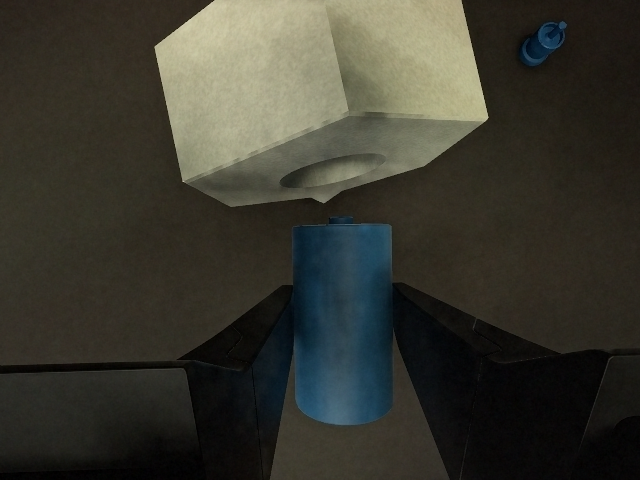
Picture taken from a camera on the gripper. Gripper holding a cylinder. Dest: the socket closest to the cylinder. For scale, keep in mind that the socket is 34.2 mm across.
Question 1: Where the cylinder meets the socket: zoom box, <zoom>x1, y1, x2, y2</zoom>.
<zoom>180, 100, 520, 440</zoom>
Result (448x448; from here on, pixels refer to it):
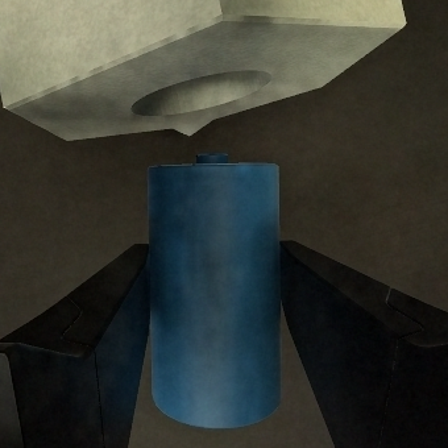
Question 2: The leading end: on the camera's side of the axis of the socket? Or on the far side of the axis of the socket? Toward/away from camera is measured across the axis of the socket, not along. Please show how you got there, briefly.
Leading end at [211, 154], socket at [200, 95]
Gap along the axis ≈ 13.8 mm
Pushed straight in, it lands at [200, 101]
Its miss has a component of 4.9 px away from the camera
Scale that way ≈ 0.84 px/mm
Offset = 4.9 / 0.84 = 5.8 mm
Answer: Far side
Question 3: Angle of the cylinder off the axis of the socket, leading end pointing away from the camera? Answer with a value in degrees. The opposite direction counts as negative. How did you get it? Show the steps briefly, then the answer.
If it were straight, the cylinder would be seen about 86° from end-on
It's seen about 87° from end-on
Its rear end leans 87 - 86 = 1° away from the camera, so its leading end points towards the camera
Answer: -1
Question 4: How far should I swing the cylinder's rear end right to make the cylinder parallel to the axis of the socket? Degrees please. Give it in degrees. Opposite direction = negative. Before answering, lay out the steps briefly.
Leading end at [211, 154]
50 mm back along its center line: [215, 349]
If it were straight, that would be at [254, 348]
The difference has a component of 38.4 px left
At about 3.94 px/mm, that's 38.4 / 3.94 = 9.7 mm
Its rear end leans asin(9.7 / 50) = 11° that way, so its leading end points right
Answer: 11
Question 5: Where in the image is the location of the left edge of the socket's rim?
[131, 112]
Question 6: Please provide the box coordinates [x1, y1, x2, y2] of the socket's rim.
[131, 70, 271, 115]
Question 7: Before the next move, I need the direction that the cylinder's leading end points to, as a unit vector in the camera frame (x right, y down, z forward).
[-0.02, -1.00, -0.02]
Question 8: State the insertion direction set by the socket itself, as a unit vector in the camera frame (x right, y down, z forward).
[-0.21, -0.98, 0.02]
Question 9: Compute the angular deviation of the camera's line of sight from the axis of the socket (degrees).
78°
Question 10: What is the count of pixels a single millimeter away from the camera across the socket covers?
0.9
